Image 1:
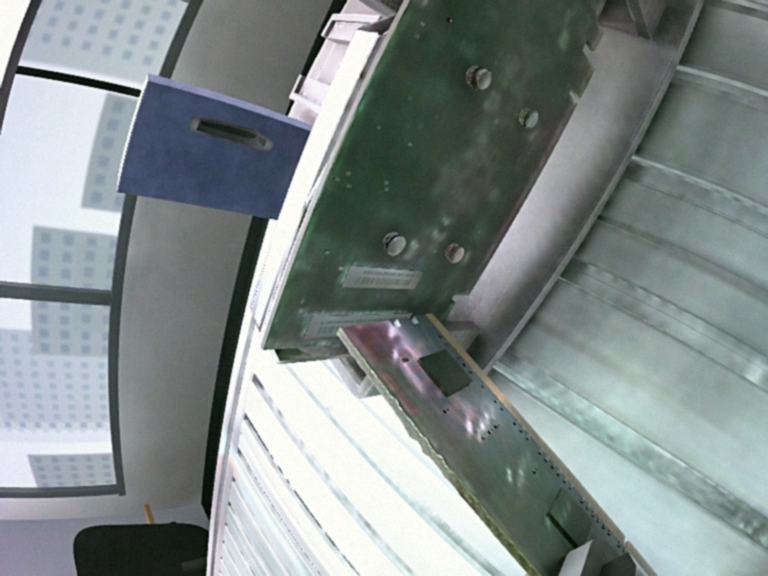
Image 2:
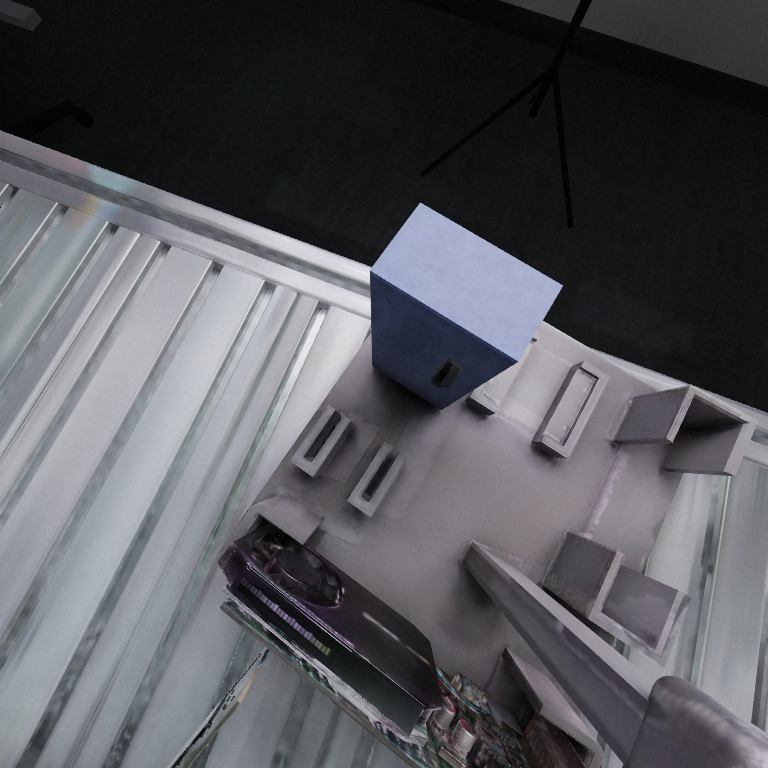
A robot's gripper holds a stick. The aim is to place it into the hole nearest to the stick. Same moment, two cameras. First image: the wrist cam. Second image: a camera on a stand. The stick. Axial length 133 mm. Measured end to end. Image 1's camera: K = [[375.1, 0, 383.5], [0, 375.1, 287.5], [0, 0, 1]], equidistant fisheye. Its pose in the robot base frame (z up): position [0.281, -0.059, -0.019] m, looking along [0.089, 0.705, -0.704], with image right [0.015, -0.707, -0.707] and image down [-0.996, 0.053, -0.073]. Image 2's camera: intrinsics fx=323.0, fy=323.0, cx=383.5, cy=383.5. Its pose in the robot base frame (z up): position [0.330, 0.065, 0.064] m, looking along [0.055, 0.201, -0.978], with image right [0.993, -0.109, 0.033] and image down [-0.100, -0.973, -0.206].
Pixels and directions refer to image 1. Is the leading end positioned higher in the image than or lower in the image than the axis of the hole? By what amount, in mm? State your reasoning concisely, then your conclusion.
Leading end at x=391, y=321, hole at x=233, y=133
Gap along the axis ≈ 130.1 mm
Pushed straight in, it lands at x=236, y=135
Its miss has a component of 3.7 px down in the image
Scale that way ≈ 1.98 px/mm
Offset = 3.7 / 1.98 = 1.9 mm
Answer: Lower, 1.9 mm
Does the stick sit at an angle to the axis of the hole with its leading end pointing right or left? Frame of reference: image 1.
Left
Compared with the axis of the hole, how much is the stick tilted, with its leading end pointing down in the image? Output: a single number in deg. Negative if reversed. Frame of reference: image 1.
-10
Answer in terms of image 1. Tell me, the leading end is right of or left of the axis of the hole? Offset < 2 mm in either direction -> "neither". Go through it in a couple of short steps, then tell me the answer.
Leading end at x=391, y=321, hole at x=233, y=133
Gap along the axis ≈ 130.1 mm
Pushed straight in, it lands at x=236, y=135
Its miss has a component of 2.9 px right
Scale that way ≈ 2.12 px/mm
Offset = 2.9 / 2.12 = 1.4 mm
Answer: neither
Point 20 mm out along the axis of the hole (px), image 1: x=243, y=145
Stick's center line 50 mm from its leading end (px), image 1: x=552, y=513
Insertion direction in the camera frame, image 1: [-0.54, -0.59, 0.60]
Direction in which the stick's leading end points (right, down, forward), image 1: [-0.58, -0.69, 0.44]
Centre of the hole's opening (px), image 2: x=445, y=376
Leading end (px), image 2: x=260, y=664
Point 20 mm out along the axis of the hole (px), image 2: x=421, y=414
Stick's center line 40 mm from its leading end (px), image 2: x=189, y=751
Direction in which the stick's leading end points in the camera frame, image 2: [0.64, -0.77, 0.02]
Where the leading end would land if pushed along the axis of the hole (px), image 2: x=443, y=376
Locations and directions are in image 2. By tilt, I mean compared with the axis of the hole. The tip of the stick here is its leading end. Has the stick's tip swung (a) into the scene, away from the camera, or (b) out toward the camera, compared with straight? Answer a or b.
b
